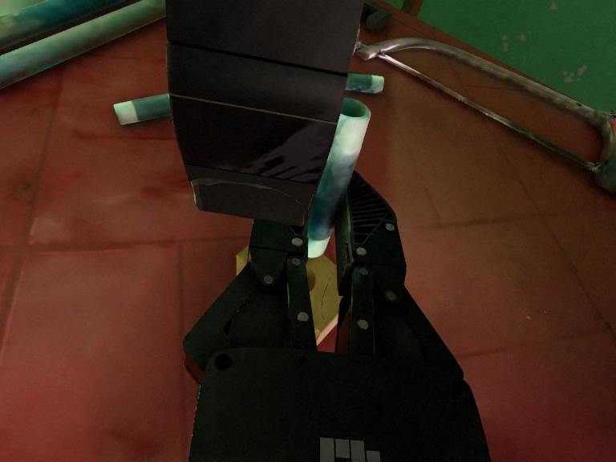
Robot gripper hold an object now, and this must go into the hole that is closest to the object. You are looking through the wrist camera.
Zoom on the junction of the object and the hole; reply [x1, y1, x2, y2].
[190, 120, 400, 330]
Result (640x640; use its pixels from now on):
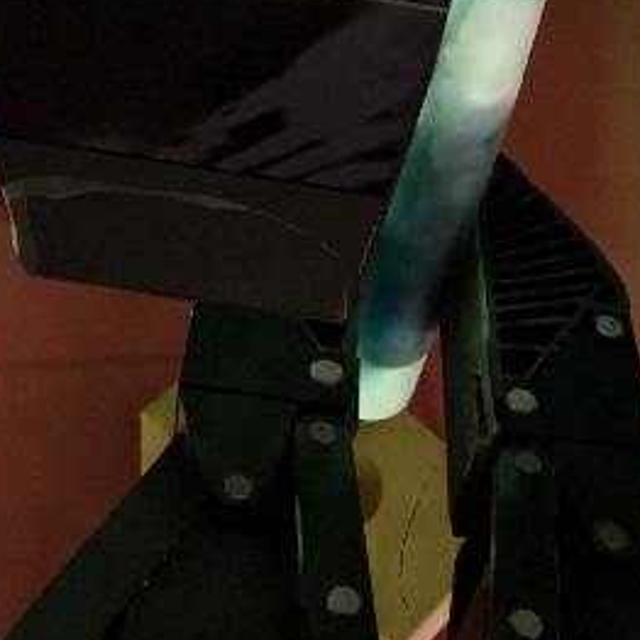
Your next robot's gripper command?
Swing the object's back end 9.8 degrees toward the viewer, pivoting on its leading end. Move the object 0.006 m toward the viewer. Then guide it straight in.
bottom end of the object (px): (363, 383)
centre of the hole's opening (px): (332, 485)
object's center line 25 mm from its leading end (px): (388, 295)
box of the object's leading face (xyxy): [314, 346, 411, 422]
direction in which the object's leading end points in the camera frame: [-0.18, 0.68, 0.71]
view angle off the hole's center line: 27.1 degrees
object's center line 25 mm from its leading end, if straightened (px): (384, 313)
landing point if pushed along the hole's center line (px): (339, 460)
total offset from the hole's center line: 0.006 m
